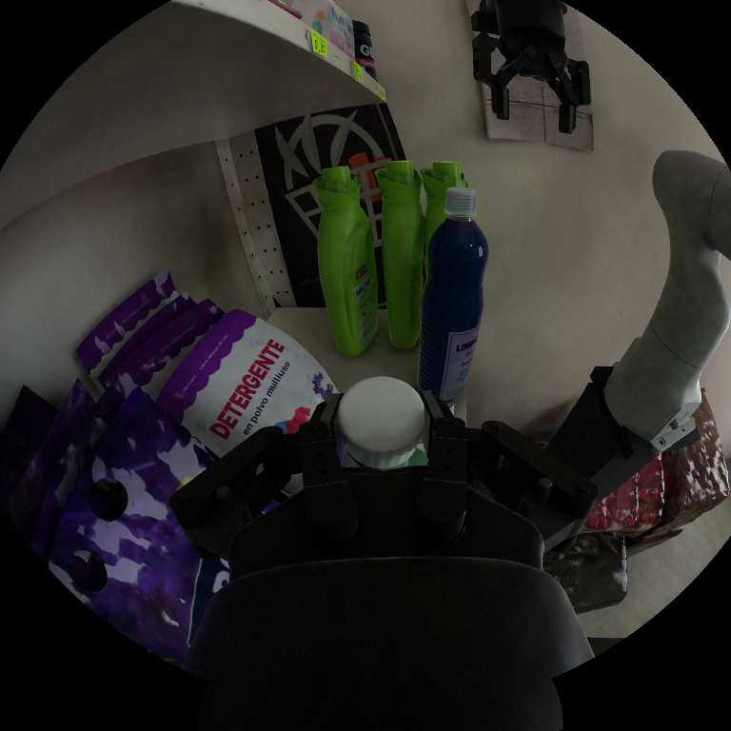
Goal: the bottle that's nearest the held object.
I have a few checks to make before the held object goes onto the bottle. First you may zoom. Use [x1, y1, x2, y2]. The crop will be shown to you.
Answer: [310, 360, 440, 490]
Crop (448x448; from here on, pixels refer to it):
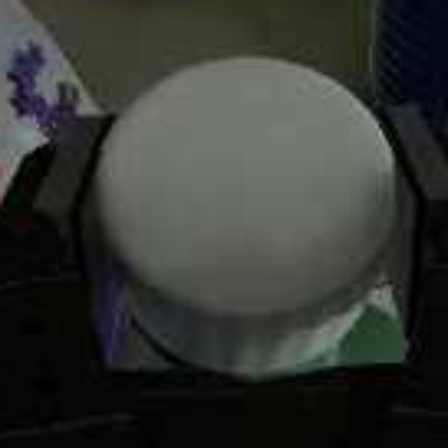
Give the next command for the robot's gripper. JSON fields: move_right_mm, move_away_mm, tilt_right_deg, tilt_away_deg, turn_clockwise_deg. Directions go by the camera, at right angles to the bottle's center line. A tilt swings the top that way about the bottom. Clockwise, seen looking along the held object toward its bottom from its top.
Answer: {"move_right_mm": -3.0, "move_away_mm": 0.2, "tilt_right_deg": -2, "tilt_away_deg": 13, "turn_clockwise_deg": 0}
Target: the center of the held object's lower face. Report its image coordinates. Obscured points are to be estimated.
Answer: [246, 256]
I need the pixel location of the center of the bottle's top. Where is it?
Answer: [232, 280]
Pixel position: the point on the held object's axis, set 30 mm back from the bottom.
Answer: [248, 186]
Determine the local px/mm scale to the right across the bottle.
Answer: 5.8
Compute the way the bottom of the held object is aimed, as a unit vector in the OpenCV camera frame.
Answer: [0.04, 0.54, 0.84]
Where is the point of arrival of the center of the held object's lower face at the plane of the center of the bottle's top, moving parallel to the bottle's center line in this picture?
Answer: [249, 279]
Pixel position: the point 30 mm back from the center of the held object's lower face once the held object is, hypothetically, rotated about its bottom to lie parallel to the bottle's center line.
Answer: [234, 145]
